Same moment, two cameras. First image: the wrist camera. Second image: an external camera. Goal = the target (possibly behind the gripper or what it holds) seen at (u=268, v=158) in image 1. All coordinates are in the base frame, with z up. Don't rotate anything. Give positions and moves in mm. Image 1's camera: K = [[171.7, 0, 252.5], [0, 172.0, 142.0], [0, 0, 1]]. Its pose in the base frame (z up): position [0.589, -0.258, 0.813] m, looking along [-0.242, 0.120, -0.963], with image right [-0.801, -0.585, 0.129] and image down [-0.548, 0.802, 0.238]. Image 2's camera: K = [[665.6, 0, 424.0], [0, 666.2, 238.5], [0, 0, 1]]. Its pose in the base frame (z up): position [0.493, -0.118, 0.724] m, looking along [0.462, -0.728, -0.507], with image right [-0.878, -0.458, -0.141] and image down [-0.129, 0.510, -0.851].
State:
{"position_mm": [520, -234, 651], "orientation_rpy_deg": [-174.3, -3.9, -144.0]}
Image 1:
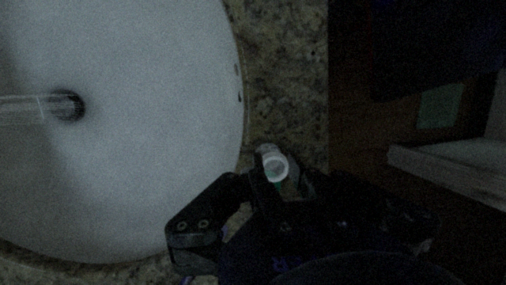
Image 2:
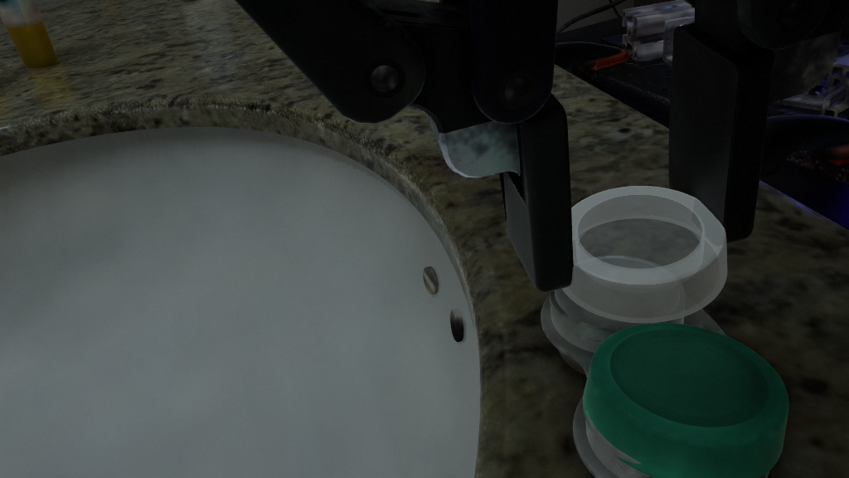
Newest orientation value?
[-174.3, -3.9, -144.0]

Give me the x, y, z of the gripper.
[520, -234, 651]

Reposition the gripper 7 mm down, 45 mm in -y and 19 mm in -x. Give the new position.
[501, -279, 644]

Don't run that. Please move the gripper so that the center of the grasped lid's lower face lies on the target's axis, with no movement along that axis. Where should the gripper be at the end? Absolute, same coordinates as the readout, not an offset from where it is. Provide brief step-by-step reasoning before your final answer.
Now at [520, -234, 651]
Move by [5, -2, 0]
x: 520 + 5 = 525
y: -234 - 2 = -236
z: 651 + 0 = 651
Answer: [525, -236, 651]
